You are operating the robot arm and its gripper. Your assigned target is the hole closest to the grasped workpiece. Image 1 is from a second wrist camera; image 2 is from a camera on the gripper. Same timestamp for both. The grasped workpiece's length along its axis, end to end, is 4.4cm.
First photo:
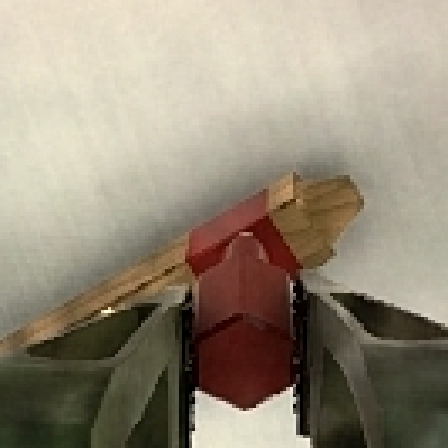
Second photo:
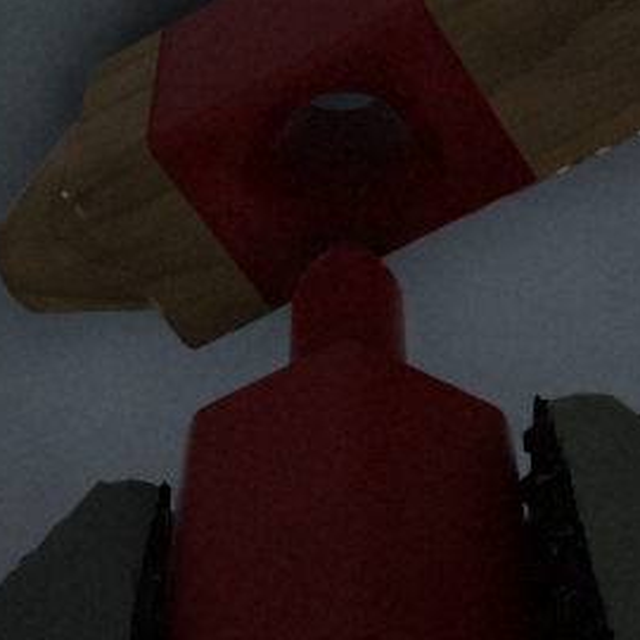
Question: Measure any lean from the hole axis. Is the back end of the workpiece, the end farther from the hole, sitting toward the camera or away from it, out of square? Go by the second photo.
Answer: Toward the camera
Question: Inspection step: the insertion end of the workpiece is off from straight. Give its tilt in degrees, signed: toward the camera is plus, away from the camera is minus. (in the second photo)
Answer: -4.5°
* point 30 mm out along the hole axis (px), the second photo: (358, 511)
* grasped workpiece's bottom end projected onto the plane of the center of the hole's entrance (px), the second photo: (347, 254)
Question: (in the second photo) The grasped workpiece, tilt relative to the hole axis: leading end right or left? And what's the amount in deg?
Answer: 0.9° right
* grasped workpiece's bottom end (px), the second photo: (347, 258)
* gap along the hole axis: 0.5 mm
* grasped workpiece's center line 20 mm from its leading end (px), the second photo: (348, 454)
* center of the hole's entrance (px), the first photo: (246, 268)
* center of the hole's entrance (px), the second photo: (345, 166)
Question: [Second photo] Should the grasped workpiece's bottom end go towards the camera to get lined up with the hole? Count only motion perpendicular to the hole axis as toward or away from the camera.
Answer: yes
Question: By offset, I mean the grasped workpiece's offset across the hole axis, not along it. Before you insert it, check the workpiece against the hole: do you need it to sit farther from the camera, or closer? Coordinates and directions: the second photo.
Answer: Closer
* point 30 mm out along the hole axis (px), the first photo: (242, 340)
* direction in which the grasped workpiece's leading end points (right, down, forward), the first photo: [-0.02, -0.32, 0.95]
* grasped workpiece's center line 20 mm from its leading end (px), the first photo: (244, 289)
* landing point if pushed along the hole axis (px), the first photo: (245, 237)
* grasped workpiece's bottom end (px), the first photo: (245, 238)
